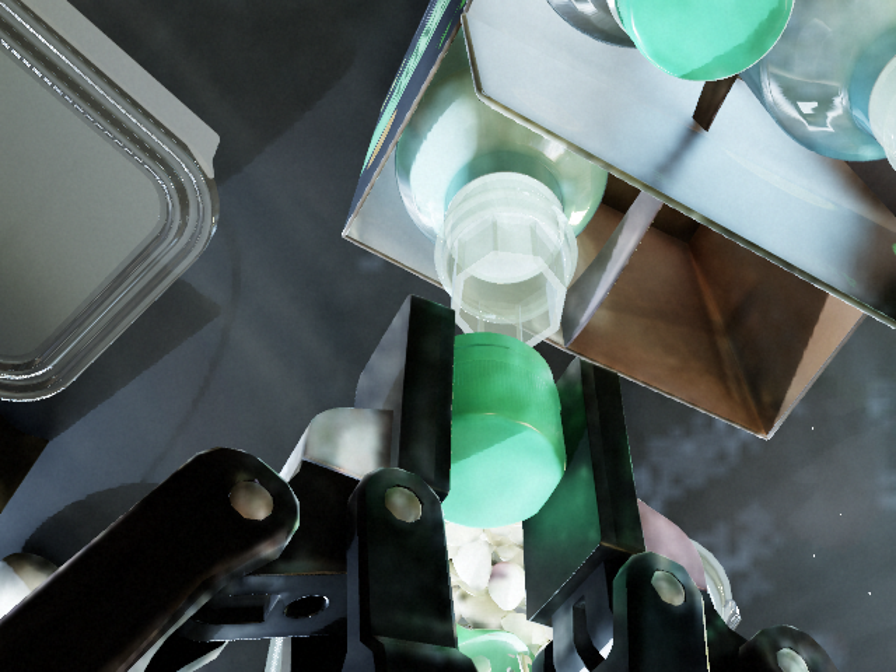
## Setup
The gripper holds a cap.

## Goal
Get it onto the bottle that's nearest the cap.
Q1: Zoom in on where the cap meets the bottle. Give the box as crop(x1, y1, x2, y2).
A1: crop(350, 160, 670, 480)
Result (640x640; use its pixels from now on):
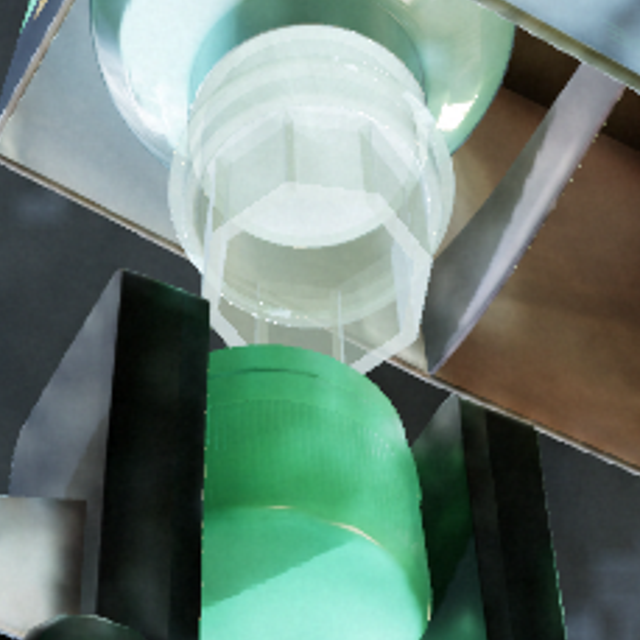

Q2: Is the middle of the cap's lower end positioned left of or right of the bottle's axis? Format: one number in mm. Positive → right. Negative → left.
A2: -5

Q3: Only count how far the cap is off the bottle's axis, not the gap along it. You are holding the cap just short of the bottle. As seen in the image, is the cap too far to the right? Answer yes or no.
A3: No
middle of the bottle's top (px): (315, 286)
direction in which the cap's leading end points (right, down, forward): [-0.02, -0.60, 0.80]

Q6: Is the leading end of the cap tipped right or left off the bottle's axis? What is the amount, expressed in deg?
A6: left, 2°

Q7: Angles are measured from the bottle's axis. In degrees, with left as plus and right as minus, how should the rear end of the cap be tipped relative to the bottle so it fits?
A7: +2°
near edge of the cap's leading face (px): (255, 342)
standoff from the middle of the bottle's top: 14 mm

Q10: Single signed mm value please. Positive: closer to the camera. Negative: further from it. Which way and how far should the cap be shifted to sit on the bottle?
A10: 9

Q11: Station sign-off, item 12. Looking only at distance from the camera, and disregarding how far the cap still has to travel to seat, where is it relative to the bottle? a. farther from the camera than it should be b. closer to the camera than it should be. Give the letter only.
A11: a
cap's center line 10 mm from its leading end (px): (264, 543)
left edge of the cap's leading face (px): (109, 469)

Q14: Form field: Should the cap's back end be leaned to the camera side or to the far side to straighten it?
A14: The back end should be leaned 8° to the camera side.

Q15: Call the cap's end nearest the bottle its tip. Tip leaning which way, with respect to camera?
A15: Toward the camera.
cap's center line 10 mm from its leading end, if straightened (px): (258, 529)
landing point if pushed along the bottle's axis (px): (259, 380)
